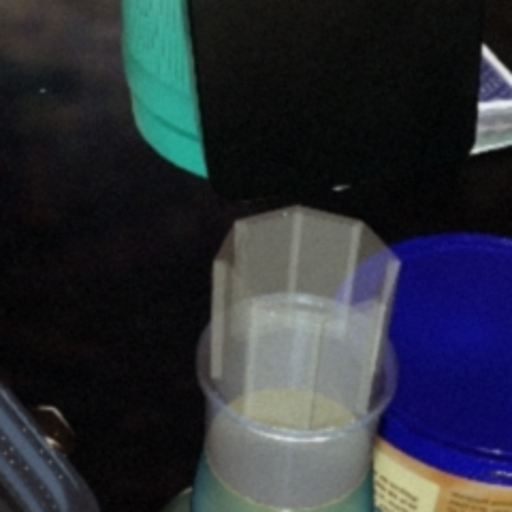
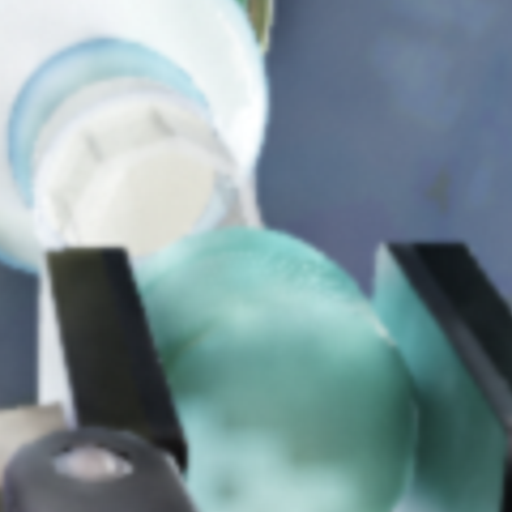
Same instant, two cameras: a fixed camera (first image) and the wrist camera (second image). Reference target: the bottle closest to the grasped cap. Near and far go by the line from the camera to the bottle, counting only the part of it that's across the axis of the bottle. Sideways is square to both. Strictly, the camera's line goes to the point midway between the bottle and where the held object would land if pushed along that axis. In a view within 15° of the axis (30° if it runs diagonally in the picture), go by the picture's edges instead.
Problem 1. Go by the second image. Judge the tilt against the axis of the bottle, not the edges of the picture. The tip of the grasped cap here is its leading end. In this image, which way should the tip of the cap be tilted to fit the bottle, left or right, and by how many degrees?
Left, 1.6 degrees

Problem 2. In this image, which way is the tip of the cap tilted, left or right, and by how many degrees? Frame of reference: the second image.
Right, 1.6 degrees

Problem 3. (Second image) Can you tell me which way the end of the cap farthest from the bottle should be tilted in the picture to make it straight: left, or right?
Right

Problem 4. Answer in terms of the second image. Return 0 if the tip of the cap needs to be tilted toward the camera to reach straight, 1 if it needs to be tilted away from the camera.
1

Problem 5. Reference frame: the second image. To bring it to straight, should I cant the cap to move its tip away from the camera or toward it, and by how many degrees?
Tip away from the camera, 1.7°

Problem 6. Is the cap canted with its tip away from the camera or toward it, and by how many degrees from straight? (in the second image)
Tip toward the camera, 1.7°

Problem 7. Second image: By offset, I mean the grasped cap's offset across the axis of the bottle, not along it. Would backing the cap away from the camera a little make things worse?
Yes

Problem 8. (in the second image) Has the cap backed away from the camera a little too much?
Yes

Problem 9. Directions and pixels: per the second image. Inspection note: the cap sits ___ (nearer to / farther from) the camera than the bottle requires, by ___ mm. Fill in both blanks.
Farther from, 6.8 mm
